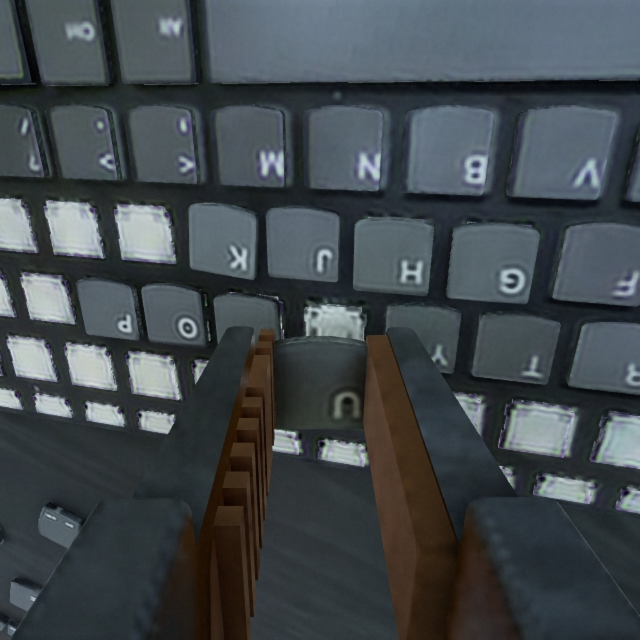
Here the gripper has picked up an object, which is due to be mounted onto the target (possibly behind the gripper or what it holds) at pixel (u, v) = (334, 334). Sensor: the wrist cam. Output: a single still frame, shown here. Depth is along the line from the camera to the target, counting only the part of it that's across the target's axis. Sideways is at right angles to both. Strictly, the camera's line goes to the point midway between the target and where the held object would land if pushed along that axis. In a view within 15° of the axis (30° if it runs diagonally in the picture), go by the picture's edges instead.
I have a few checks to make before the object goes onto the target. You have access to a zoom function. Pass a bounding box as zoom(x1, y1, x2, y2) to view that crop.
zoom(240, 170, 530, 460)
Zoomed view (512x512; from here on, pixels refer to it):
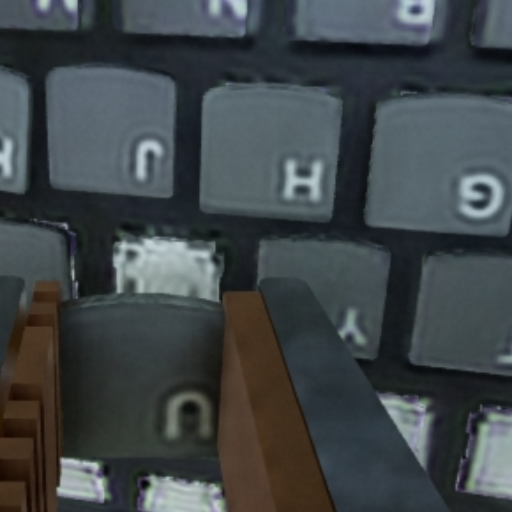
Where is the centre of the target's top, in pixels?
(166, 290)
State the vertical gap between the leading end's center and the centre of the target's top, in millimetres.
33 mm
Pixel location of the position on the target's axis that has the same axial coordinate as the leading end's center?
(89, 441)
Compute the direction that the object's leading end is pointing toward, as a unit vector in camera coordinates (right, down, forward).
[-0.02, -0.41, 0.91]
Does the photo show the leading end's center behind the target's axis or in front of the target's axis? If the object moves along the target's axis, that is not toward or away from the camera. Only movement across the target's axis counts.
In front
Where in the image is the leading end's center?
(140, 372)
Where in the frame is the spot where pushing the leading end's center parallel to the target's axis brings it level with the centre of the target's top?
(206, 234)
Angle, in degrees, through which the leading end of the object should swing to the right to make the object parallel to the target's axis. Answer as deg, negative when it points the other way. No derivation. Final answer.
14
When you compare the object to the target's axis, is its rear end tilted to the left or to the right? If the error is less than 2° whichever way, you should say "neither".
Right
